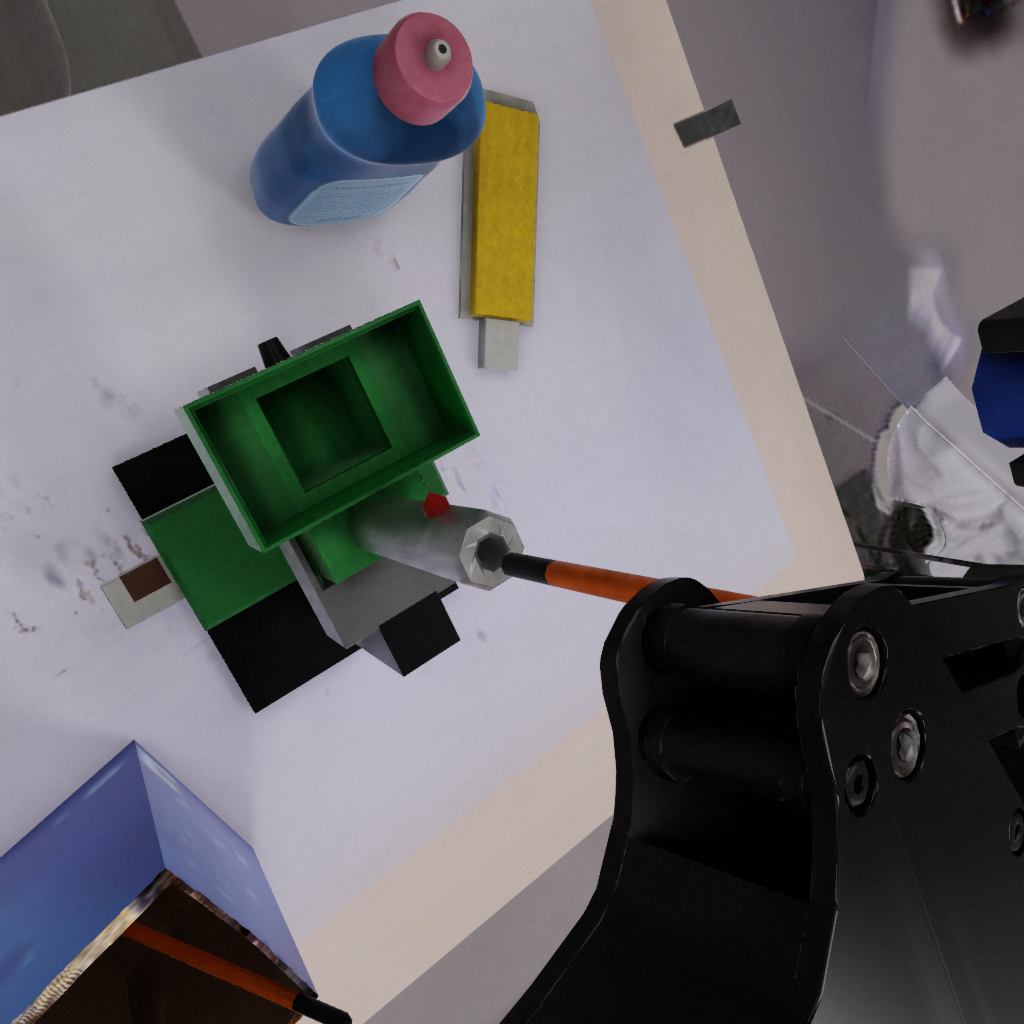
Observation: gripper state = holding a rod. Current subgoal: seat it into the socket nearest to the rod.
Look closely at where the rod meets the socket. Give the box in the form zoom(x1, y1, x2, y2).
zoom(450, 510, 560, 620)
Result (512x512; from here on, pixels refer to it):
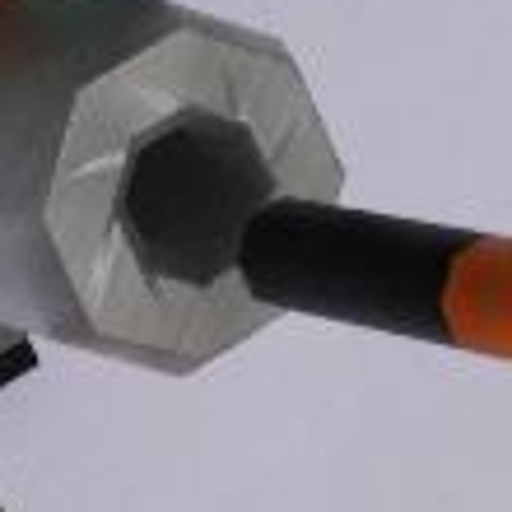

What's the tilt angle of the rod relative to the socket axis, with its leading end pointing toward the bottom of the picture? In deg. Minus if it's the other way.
1

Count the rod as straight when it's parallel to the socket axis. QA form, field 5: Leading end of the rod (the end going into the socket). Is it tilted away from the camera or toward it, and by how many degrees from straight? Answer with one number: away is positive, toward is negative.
-2°

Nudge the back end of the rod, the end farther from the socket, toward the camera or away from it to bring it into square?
Toward the camera

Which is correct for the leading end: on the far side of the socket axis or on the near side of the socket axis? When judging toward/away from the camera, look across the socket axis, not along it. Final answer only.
Far side

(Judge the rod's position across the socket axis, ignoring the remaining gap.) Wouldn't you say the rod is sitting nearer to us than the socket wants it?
No
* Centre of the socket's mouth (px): [196, 195]
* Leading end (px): [264, 248]
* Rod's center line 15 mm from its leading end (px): [383, 273]
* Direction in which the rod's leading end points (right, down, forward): [-0.50, -0.05, 0.87]
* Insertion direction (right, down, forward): [-0.47, -0.07, 0.88]

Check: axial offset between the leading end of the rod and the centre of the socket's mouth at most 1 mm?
No
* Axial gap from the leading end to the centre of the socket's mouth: 6 mm
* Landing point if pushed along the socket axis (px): [224, 238]
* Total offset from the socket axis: 4 mm
